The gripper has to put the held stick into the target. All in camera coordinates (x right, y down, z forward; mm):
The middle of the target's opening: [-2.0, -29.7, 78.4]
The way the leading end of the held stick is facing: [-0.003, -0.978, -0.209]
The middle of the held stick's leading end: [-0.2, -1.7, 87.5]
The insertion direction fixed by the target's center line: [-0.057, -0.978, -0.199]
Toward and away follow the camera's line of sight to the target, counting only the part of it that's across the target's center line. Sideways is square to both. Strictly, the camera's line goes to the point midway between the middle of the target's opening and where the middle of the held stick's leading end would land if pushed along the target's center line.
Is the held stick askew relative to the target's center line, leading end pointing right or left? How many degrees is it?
right, 3°

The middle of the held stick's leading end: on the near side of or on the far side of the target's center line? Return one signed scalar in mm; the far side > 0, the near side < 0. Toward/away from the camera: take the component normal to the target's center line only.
3.4

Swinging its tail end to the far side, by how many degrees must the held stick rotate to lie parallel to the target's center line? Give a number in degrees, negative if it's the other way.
-1
